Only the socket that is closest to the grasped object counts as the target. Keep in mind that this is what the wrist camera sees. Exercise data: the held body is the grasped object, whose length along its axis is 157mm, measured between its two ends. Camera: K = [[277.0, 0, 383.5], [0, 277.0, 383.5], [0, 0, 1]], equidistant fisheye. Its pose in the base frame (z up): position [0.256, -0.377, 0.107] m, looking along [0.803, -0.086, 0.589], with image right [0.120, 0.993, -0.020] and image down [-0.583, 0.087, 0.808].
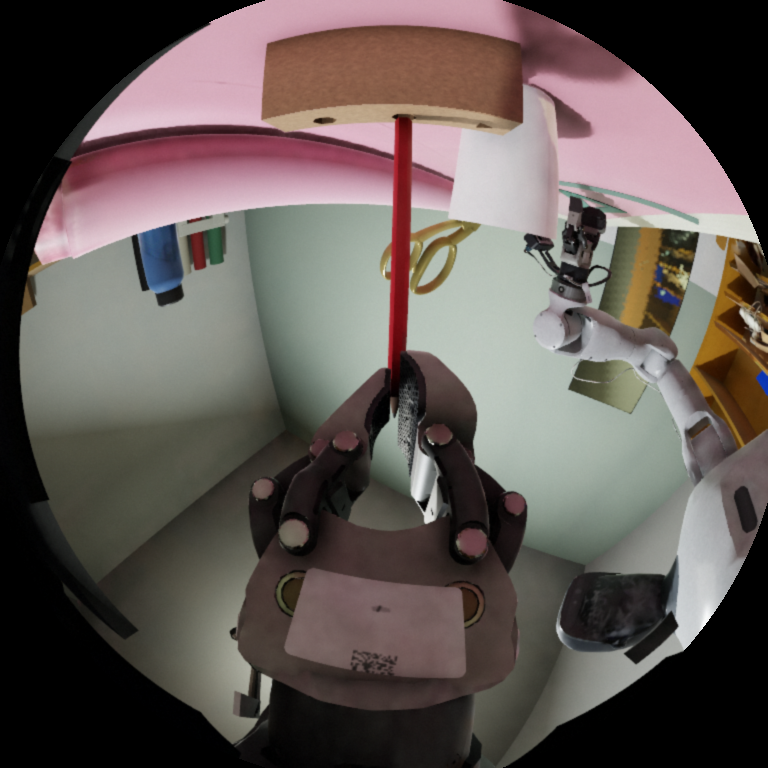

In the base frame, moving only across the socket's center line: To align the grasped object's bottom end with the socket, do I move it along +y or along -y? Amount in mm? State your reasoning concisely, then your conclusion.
Move right ≈ 0.1 mm, along [0.06, 1.00, 0.00]
Move to the far side ≈ 1.6 mm, along [1.00, -0.06, 0.00]
y: 0.1 × 1.0 + 1.6 × -0.06 = 0.0 mm
Final answer: 0.0 mm

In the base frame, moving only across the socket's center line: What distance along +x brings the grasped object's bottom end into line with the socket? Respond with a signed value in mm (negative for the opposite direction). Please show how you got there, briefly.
Move right ≈ 0.1 mm, along [0.06, 1.00, 0.00]
Move to the far side ≈ 1.6 mm, along [1.00, -0.06, 0.00]
x: 0.1 × 0.06 + 1.6 × 1.0 = 1.6 mm
Final answer: 1.6

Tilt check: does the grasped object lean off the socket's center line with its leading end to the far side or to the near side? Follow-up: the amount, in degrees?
far side, 18°

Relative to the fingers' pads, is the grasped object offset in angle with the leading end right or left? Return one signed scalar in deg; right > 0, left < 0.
1

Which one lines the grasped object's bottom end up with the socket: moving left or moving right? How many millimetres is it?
right, 0.1 mm

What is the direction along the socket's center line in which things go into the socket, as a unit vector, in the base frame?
[0.00, 0.00, -1.00]

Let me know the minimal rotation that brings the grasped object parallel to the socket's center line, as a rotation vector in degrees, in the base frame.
[2, 18, 0]

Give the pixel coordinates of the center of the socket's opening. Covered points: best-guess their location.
(403, 117)

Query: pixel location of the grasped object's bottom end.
(403, 121)

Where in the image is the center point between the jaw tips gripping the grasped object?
(395, 371)

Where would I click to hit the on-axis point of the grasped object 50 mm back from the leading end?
(402, 203)

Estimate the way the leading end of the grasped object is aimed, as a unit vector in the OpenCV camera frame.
[0.03, -0.95, -0.31]

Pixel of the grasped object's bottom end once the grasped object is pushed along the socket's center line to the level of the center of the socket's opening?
(403, 116)

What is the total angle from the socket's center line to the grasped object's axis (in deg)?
18°
